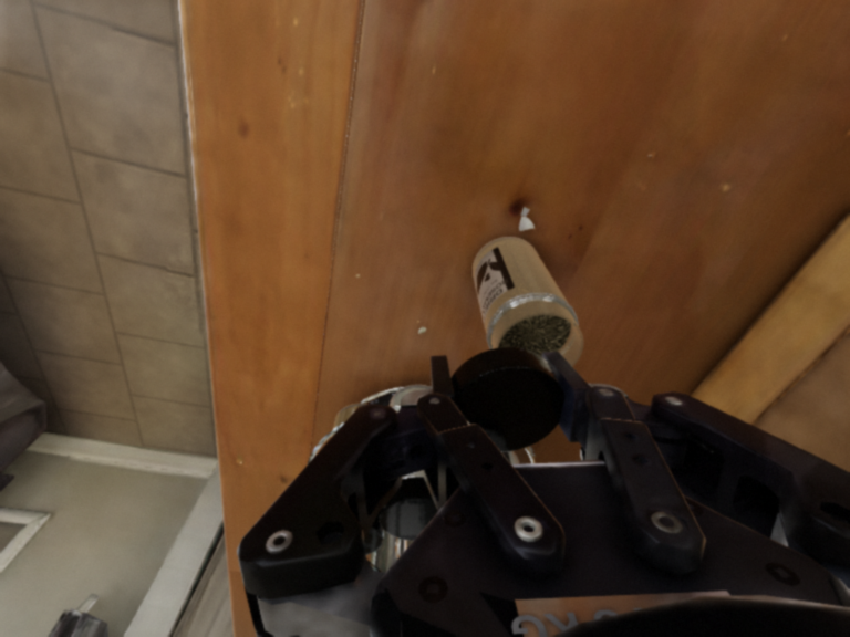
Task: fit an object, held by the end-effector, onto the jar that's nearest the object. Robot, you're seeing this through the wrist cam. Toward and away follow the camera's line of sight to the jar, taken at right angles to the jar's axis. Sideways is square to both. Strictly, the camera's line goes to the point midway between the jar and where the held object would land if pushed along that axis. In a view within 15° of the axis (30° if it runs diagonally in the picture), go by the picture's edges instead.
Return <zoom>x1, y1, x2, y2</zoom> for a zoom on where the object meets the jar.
<zoom>330, 260, 600, 530</zoom>
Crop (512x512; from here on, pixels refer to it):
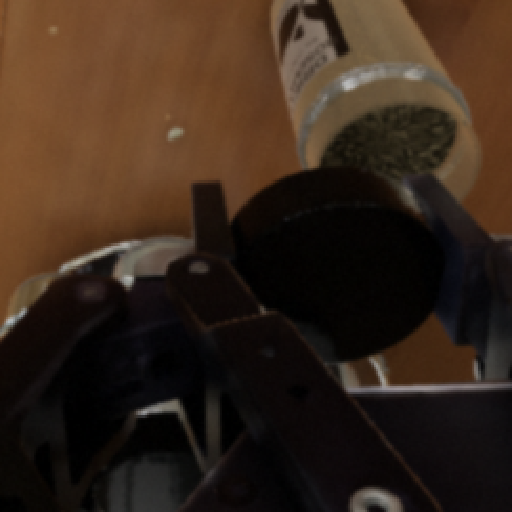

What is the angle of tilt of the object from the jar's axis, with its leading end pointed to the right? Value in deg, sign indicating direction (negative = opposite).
-3

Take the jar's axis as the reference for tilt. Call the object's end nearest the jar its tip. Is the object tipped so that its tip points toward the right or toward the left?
Its tip points toward the left.

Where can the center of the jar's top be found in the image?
(396, 171)

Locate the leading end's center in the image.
(323, 249)

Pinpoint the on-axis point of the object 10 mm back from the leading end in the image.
(334, 283)

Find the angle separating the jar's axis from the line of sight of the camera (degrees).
40°

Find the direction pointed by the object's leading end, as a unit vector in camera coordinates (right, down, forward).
[-0.05, -0.51, 0.86]

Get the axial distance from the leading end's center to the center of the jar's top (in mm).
21 mm

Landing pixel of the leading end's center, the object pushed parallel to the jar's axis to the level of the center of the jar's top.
(309, 188)

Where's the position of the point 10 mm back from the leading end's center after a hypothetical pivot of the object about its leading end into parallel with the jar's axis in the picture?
(331, 284)

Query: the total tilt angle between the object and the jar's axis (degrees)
4°
